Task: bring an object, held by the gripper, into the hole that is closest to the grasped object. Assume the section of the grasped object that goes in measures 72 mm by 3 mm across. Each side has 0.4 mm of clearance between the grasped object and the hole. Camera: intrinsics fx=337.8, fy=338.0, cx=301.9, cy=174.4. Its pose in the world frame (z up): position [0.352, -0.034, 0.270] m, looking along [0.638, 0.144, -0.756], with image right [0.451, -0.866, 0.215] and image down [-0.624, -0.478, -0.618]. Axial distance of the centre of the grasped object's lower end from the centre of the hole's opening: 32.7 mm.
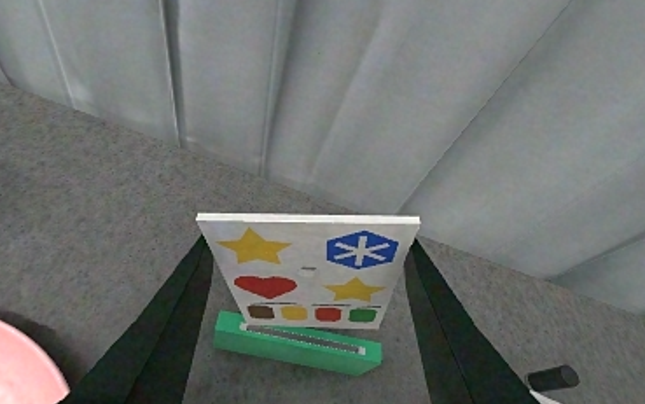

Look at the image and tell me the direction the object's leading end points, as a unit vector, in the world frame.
[0.08, -0.24, -0.97]
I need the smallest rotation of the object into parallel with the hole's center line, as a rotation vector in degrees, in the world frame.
[14, 5, 0]
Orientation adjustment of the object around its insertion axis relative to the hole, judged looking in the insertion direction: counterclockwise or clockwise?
clockwise
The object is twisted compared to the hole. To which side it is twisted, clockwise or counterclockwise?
Counterclockwise
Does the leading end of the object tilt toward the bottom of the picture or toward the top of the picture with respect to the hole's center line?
down
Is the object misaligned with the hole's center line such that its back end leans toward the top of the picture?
yes
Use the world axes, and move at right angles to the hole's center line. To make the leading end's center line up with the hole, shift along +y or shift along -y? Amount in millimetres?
-y, 2.2 mm
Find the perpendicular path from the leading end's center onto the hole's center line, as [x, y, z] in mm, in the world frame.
[1.6, -2.2, 0.0]
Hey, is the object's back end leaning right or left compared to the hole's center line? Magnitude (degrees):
left, 15°
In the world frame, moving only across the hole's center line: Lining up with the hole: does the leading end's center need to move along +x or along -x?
+x
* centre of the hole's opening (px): [303, 338]
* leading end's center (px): [312, 324]
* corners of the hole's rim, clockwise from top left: [247, 324], [359, 346], [359, 353], [246, 330]
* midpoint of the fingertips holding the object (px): [308, 236]
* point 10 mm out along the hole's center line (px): [307, 334]
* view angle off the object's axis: 18°
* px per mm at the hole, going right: 1.6
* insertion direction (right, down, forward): [-0.22, 0.62, 0.76]
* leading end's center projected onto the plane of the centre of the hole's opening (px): [299, 339]
